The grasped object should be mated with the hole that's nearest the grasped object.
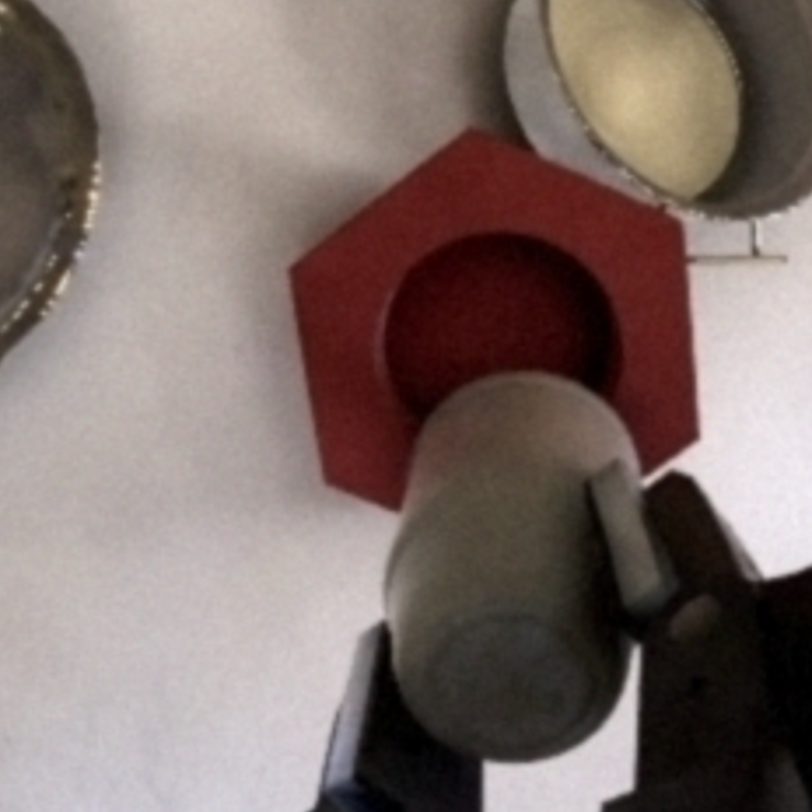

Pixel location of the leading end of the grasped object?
(524, 481)

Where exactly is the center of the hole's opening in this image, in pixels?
(498, 357)

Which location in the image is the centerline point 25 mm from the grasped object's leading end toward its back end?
(520, 531)

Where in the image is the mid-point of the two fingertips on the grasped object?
(525, 584)

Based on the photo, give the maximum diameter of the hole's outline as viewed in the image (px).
248

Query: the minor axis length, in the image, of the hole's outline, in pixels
241

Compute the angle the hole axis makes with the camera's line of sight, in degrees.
12

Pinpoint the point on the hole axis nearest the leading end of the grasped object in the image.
(499, 363)

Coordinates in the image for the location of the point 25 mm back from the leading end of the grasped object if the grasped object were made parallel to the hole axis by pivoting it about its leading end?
(530, 533)

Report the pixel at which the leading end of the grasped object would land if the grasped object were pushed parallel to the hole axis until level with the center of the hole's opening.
(523, 471)

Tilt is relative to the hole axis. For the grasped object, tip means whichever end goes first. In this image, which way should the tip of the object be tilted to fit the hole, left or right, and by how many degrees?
Left, 4 degrees

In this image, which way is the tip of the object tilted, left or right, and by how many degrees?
Right, 4 degrees

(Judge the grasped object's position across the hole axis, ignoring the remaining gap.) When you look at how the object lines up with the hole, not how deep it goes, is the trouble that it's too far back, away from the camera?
Yes

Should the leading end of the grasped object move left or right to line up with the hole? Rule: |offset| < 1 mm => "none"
Left

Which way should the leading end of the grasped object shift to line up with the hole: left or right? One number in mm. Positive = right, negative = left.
-2.7
